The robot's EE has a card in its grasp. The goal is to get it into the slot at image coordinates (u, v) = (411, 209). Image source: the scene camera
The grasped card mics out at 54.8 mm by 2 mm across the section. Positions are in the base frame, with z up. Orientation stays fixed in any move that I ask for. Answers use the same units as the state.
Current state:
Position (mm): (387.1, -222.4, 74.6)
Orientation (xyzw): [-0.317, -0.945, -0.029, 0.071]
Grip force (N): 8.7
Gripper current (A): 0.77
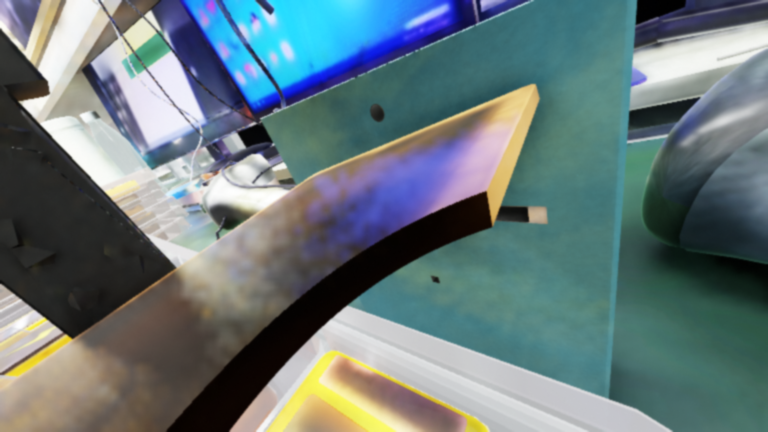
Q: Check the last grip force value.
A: 8.7 N
